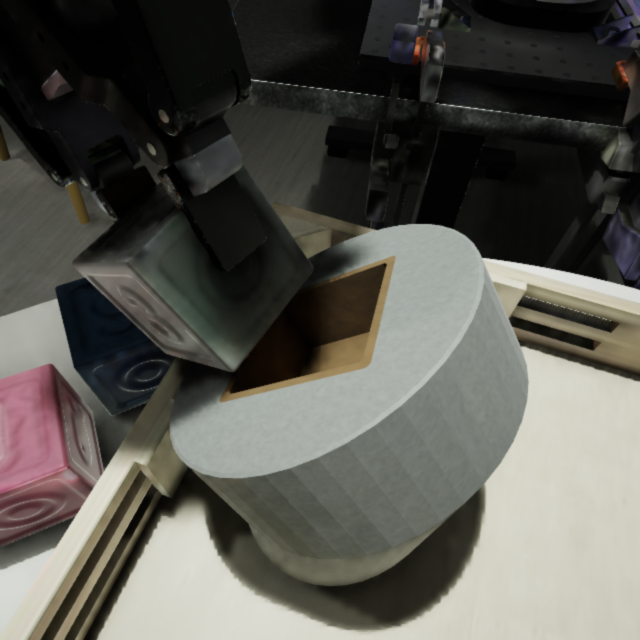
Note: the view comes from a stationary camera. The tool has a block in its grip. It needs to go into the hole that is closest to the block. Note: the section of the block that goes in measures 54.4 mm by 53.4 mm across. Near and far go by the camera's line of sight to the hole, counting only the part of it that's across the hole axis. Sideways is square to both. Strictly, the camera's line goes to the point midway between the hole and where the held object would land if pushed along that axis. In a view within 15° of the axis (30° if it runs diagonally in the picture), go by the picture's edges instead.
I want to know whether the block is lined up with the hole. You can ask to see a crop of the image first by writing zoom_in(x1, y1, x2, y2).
zoom_in(100, 10, 490, 400)
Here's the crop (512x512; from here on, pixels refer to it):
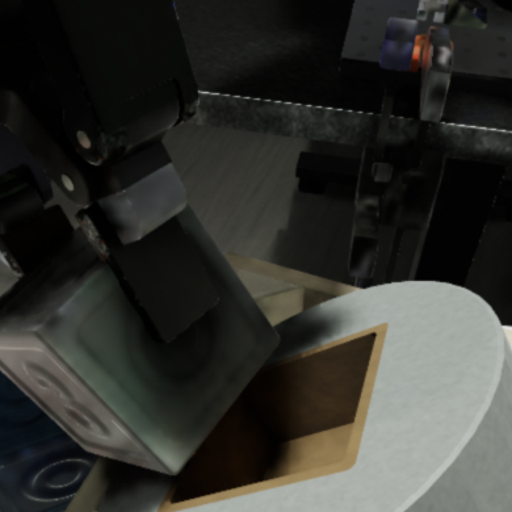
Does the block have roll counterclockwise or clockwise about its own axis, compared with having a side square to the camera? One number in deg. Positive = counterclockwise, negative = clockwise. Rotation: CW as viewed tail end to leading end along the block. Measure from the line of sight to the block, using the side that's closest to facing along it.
22
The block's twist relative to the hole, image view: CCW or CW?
CW
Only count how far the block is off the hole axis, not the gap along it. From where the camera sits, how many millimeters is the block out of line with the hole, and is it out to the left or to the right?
20.2 mm, to the left
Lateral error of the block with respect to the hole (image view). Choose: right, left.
Left
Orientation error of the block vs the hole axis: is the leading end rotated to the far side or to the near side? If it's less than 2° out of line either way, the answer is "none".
Far side
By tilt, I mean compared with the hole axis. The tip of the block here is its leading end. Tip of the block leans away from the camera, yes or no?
Yes
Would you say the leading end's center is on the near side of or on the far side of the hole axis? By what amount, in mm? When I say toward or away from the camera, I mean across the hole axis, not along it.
Far side, 27.5 mm
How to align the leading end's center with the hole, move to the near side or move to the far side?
Near side
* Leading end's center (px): (181,398)
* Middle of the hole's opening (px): (277,414)
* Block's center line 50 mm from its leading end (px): (74,274)
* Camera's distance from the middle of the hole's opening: 18.0 cm
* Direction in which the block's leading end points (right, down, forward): [0.50, 0.67, 0.55]
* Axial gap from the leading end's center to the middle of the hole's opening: 10.6 mm
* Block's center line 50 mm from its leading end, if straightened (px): (78,267)
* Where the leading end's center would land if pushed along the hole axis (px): (200,422)
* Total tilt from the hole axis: 6°
